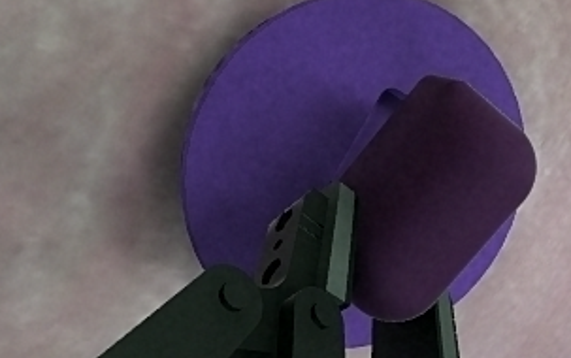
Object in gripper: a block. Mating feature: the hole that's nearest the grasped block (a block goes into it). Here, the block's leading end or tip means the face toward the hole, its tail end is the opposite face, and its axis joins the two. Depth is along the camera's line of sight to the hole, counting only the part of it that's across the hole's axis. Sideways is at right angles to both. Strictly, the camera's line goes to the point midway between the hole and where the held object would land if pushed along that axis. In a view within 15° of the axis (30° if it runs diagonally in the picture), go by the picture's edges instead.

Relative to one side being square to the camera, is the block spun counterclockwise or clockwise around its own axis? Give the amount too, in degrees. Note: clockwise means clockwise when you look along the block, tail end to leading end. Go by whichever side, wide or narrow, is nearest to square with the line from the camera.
counterclockwise, 1°
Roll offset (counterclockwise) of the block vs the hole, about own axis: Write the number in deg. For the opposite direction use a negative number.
-8
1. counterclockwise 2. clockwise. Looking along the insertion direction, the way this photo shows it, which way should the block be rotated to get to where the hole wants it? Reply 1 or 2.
1
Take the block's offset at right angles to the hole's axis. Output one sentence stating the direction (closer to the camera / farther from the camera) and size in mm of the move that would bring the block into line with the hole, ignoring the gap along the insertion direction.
Move it 7 mm farther from the camera.
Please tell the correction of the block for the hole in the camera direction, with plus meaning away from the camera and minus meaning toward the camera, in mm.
+7 mm
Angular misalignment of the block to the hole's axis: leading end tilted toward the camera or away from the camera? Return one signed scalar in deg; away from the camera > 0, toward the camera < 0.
0
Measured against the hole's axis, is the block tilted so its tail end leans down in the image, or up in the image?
down
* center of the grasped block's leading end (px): (391, 181)
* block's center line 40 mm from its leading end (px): (453, 233)
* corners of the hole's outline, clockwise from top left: (387, 82), (448, 124), (358, 277), (292, 246)
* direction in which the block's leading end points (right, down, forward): [-0.25, -0.30, 0.92]
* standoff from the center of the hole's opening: 25 mm
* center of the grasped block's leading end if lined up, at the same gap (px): (403, 202)
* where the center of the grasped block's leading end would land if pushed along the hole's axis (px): (361, 165)
